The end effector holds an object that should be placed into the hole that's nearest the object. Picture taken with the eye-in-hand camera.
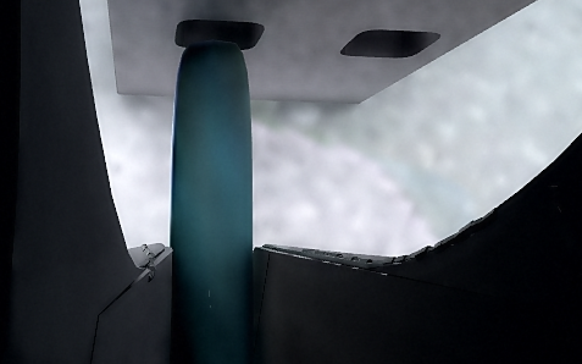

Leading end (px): (213, 48)
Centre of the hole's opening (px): (218, 36)
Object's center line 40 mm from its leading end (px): (211, 287)
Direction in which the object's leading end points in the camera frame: [0.00, -0.97, 0.23]
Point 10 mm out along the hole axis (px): (217, 97)
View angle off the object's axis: 66°
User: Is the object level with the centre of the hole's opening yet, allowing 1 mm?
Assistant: Yes
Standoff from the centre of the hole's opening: 0.06 cm
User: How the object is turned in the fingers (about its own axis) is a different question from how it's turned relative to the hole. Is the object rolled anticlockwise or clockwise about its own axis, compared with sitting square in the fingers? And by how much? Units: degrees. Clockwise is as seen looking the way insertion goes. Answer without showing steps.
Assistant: Anticlockwise, 4°
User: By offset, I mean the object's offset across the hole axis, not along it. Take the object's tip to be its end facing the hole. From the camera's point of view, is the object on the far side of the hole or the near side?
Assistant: The far side
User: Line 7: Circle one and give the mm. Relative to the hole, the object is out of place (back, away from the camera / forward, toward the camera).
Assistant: Back, away from the camera, 5.9 mm
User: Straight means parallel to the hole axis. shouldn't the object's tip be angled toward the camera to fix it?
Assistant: yes
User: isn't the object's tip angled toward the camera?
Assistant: no
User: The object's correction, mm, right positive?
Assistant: 0.6 mm
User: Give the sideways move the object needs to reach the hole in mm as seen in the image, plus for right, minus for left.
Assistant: +0.6 mm
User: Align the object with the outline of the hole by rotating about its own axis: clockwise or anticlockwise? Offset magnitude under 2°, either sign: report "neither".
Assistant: Clockwise
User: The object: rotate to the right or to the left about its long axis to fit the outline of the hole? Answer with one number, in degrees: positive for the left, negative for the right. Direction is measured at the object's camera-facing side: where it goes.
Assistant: -7
